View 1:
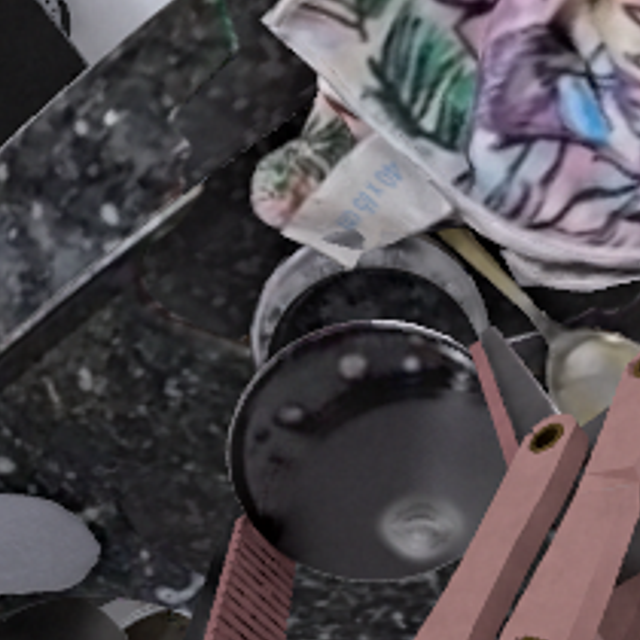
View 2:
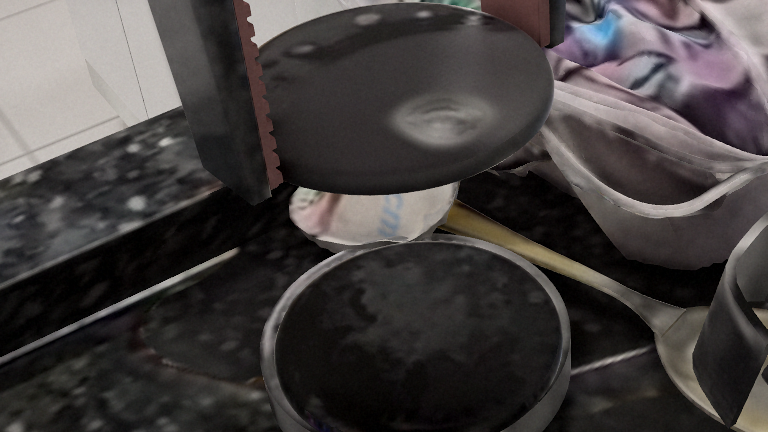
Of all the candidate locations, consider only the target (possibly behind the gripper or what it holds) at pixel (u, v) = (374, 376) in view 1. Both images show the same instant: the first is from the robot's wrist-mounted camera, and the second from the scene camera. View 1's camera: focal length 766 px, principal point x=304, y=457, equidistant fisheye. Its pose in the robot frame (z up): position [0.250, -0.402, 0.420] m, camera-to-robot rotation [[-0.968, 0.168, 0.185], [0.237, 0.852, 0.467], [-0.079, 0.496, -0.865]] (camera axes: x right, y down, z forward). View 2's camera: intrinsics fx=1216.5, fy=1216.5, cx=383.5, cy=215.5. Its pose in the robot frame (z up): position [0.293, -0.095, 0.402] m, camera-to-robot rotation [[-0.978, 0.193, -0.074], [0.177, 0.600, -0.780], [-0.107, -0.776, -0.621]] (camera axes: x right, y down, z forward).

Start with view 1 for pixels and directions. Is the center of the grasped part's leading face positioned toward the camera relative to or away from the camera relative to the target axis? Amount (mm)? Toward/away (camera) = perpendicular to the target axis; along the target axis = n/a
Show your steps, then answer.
View 1: leading end at x=374, y=458, target at x=374, y=376
View 2: leading end at x=388, y=97, target at x=415, y=330
Let g be the gap along the axis, d the offset away from view 1's camera, and s the offset to the right in view 1
s ≈ -0.1 mm
In view 1 it looks 19.6 mm out along the axis: 0.4 g + 0.92 d = 19.6
In view 2 it looks 49.7 mm out along the axis: 0.72 g - 0.69 d - 0.06 s = 49.7
Solving: g = 63.1 mm, d = -6.1 mm
So: toward, 6.1 mm
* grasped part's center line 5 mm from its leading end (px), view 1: x=374, y=468
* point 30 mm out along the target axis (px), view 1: x=374, y=419
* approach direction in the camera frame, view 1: [0.08, -0.50, 0.86]
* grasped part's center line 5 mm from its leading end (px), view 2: x=386, y=77
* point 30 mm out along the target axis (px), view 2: x=403, y=234
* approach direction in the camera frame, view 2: [0.11, 0.78, 0.62]
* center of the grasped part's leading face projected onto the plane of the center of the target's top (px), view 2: x=415, y=312
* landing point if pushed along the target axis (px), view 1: x=374, y=357
